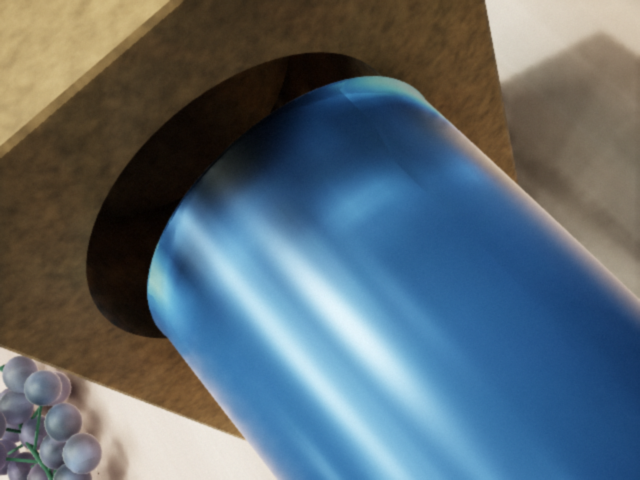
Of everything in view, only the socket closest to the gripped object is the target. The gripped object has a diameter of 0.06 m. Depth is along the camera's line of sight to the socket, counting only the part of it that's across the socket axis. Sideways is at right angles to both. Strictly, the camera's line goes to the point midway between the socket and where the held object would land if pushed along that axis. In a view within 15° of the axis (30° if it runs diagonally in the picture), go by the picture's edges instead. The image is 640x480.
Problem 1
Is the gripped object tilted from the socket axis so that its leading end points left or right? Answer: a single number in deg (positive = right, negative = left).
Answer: -1
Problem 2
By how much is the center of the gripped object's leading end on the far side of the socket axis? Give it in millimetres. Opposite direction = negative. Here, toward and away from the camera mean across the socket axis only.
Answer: 5.5
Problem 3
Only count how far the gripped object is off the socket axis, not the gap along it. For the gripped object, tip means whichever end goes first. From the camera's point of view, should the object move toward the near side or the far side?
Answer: Toward the near side.
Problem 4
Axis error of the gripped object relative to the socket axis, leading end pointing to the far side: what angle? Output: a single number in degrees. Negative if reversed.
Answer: -1
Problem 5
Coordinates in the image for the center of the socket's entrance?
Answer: (257, 210)
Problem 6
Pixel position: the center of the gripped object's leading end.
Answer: (299, 221)
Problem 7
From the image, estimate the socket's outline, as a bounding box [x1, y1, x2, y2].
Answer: [87, 52, 397, 337]
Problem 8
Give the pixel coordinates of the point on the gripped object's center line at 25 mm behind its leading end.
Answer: (391, 322)
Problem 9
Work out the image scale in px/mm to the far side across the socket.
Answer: 3.3
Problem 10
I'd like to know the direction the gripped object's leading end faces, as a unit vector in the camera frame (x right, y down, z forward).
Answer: [-0.60, -0.65, 0.47]
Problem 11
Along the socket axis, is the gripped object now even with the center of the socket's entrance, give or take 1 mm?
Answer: no
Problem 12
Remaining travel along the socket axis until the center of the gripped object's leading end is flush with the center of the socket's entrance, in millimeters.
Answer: 3.8 mm
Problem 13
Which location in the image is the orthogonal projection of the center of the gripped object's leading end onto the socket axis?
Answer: (269, 224)
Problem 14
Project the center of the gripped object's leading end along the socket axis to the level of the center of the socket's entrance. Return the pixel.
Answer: (287, 207)
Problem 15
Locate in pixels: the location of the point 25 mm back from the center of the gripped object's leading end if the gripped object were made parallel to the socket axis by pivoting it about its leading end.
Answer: (388, 322)
